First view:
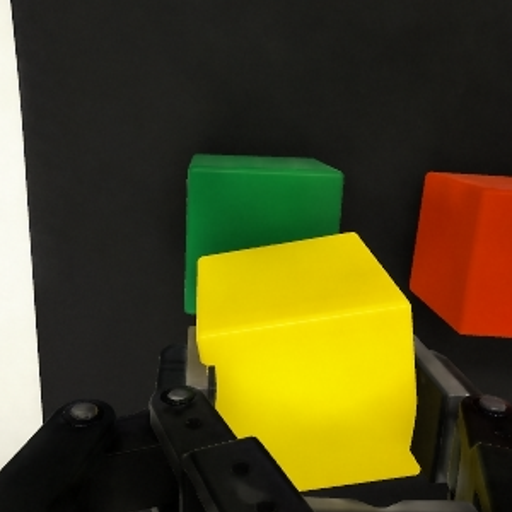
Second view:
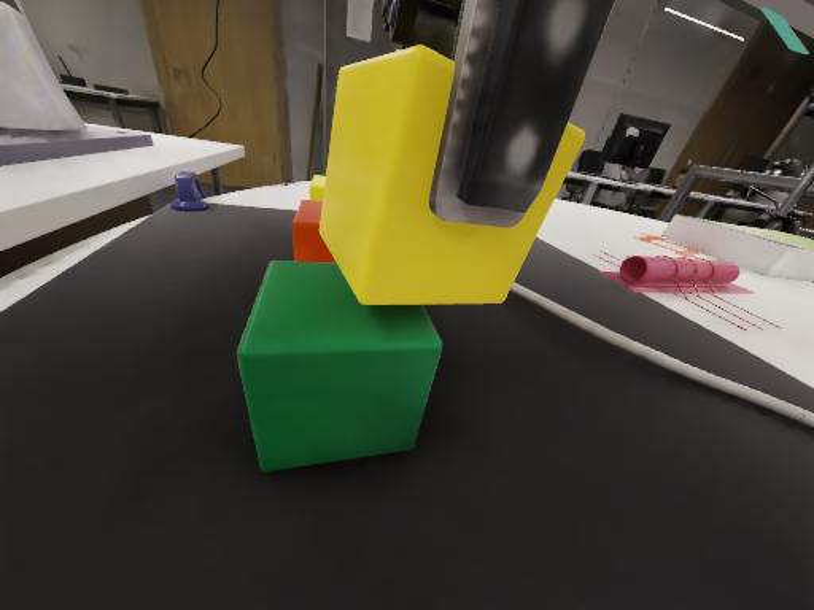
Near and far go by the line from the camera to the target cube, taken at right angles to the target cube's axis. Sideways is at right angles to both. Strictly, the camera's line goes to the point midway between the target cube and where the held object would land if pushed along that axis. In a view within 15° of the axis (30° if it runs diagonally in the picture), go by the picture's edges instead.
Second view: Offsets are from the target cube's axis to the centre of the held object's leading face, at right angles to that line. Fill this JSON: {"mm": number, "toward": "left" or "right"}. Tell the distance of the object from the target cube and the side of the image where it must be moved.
{"mm": 18.7, "toward": "left"}
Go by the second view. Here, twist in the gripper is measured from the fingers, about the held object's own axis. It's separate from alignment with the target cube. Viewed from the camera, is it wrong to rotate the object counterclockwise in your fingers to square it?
Yes
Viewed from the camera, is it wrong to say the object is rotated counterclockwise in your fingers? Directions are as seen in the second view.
No
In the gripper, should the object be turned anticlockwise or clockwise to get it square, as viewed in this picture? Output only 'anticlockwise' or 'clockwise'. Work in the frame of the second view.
clockwise
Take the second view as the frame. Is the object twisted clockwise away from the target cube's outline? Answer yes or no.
No
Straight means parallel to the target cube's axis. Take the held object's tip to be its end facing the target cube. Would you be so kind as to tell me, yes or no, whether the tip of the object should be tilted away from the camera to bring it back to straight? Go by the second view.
Yes
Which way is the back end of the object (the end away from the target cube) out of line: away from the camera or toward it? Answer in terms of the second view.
Away from the camera
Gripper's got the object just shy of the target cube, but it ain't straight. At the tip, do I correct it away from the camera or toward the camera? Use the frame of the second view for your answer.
Away
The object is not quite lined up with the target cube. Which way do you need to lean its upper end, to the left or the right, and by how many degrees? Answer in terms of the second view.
To the left, 6°
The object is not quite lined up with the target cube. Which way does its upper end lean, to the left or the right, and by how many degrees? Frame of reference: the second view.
To the right, 6°
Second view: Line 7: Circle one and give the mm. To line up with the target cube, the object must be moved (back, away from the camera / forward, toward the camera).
Forward, toward the camera, 12.3 mm
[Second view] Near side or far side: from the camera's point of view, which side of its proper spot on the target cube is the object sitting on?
Far side
